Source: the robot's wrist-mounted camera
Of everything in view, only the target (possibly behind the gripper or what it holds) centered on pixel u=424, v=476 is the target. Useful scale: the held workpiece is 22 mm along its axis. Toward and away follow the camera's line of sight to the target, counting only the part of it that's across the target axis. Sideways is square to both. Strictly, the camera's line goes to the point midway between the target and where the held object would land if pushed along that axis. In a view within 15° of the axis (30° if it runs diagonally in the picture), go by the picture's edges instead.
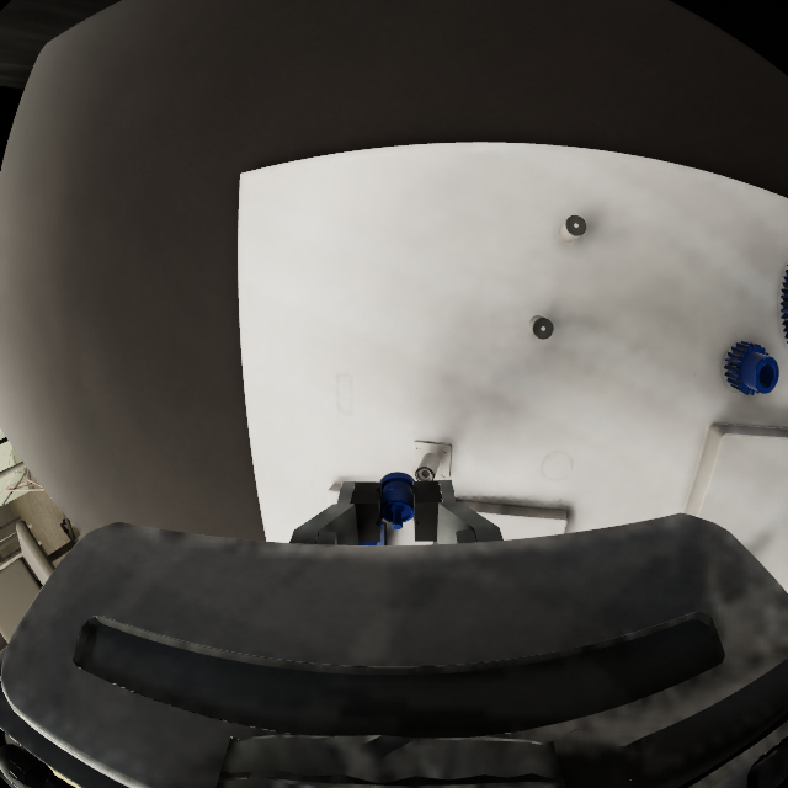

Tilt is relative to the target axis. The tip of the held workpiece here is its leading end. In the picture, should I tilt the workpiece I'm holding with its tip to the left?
No
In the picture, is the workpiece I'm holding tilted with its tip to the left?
Yes
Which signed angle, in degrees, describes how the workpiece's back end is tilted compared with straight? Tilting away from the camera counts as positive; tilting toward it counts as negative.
+9.0°
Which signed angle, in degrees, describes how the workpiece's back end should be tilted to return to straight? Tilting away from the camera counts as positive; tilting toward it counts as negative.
-9.0°
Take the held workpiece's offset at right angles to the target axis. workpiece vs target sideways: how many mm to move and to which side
8.3 mm, right
